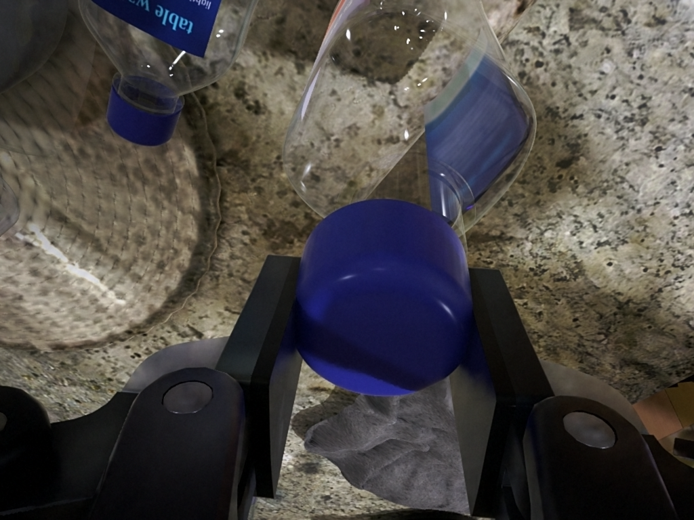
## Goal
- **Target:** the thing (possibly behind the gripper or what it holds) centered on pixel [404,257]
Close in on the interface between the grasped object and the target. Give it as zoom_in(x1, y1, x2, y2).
zoom_in(240, 90, 560, 410)
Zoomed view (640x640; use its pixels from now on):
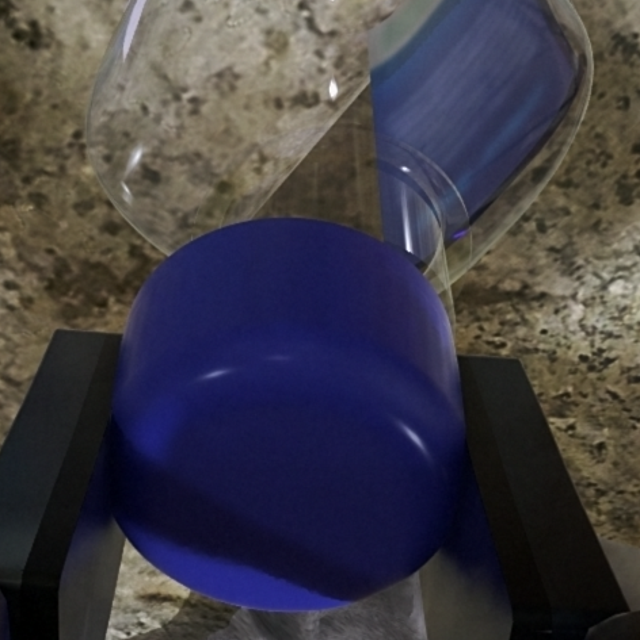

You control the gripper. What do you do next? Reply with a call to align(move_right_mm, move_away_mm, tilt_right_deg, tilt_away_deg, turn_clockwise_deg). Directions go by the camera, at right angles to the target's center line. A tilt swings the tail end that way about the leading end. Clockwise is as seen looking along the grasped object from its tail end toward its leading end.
align(4.3, 3.2, 0, 4, 0)

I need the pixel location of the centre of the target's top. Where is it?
(329, 334)

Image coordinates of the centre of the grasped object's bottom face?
(286, 358)

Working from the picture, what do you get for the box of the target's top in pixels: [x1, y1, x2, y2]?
[207, 231, 455, 421]

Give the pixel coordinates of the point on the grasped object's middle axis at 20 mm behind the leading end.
(280, 509)

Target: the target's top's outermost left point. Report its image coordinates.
(206, 332)

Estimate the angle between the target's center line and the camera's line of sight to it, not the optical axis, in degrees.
39.4 degrees

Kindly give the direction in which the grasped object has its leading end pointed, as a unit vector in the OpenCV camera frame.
[0.08, -0.59, 0.81]

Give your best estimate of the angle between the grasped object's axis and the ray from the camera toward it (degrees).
37.0 degrees

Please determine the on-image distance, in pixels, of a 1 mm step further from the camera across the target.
7.5

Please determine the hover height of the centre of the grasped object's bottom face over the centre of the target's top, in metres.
0.008 m

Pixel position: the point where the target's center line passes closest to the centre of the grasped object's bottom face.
(330, 384)

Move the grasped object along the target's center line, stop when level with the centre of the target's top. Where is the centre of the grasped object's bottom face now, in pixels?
(288, 308)

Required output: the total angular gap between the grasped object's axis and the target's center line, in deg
3.8 degrees
